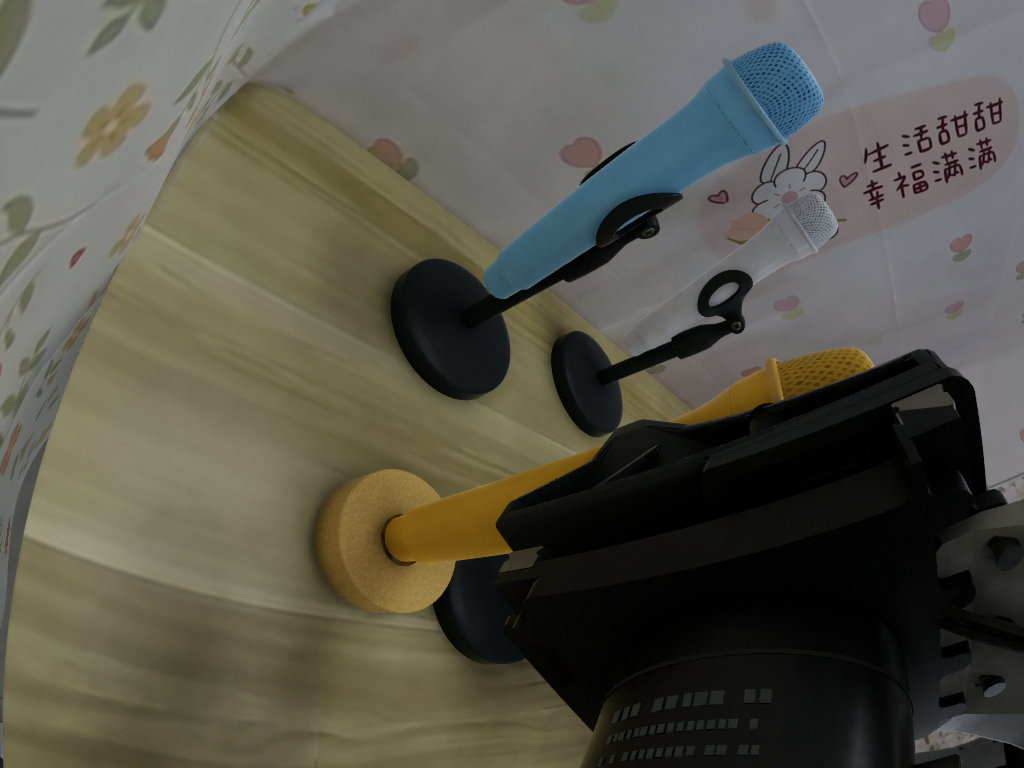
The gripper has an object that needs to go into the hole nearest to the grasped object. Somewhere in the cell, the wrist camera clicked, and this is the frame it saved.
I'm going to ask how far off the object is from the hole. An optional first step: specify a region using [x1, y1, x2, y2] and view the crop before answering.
[310, 450, 510, 650]
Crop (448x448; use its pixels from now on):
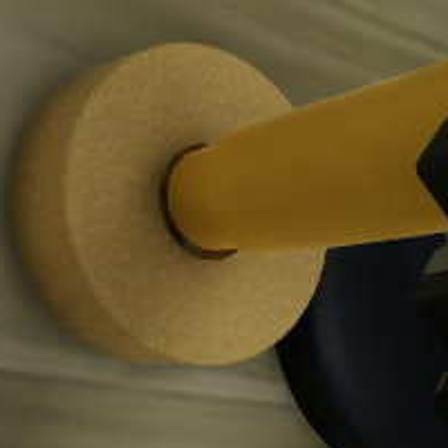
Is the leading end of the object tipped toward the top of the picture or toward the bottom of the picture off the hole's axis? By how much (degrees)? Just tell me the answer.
1° down
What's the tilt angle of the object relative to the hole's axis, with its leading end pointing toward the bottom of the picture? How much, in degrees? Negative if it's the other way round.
+1
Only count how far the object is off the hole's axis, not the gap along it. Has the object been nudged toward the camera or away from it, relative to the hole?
Toward it
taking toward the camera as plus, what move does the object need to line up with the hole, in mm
-1.6 mm
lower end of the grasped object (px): [207, 200]
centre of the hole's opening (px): [208, 201]
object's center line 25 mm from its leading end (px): [274, 186]
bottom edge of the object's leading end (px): [218, 249]
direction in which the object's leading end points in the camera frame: [-0.75, 0.34, 0.57]
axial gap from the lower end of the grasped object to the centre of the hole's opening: 1.9 mm
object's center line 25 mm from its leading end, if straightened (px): [274, 187]
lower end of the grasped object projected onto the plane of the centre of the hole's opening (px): [202, 200]
